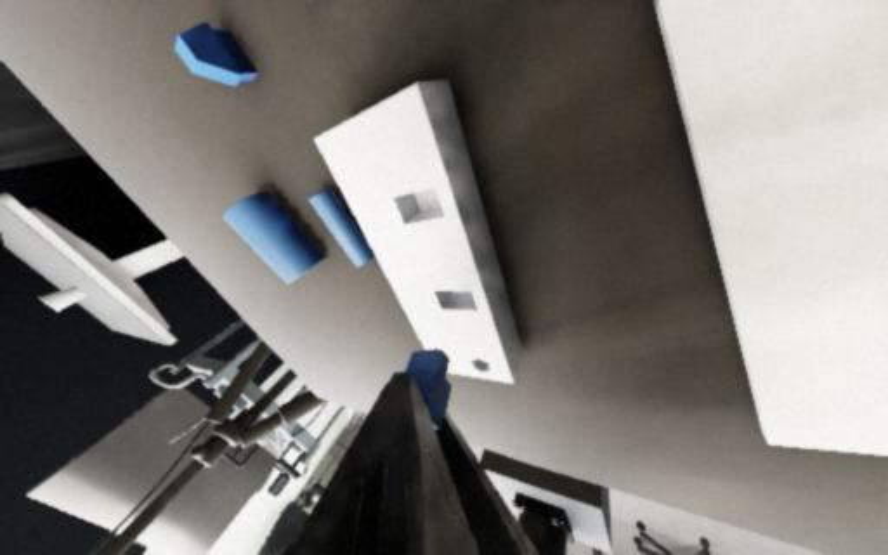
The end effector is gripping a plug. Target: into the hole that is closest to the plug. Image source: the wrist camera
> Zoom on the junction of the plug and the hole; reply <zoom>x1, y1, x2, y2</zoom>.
<zoom>380, 280, 560, 460</zoom>
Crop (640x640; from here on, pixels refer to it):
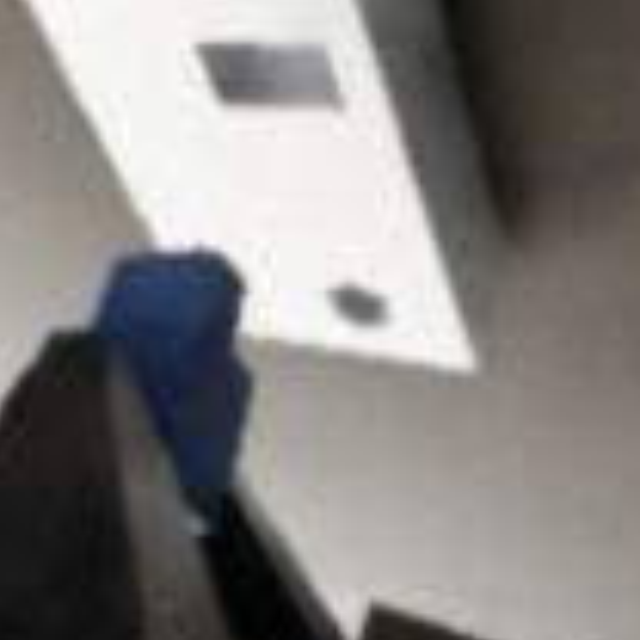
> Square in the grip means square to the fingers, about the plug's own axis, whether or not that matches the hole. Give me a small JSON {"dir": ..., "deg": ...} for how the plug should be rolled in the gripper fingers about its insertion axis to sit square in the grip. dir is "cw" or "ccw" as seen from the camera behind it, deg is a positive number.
{"dir": "ccw", "deg": 7}
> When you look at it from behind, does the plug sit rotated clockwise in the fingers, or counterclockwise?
clockwise
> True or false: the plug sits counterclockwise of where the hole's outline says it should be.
True.
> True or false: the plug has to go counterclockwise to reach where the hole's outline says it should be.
False.
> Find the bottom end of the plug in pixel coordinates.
(174, 271)
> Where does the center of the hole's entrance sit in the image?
(268, 76)
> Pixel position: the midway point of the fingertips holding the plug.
(128, 390)
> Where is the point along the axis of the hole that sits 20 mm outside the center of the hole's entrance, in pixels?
(212, 172)
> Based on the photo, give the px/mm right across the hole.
6.8
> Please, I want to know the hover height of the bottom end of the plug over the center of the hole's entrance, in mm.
35.5
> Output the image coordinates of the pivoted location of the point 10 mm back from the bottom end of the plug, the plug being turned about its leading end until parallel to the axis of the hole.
(134, 342)
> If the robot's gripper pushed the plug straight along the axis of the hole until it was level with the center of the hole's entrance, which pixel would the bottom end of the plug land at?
(281, 81)
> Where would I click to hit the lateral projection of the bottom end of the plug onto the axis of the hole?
(159, 264)
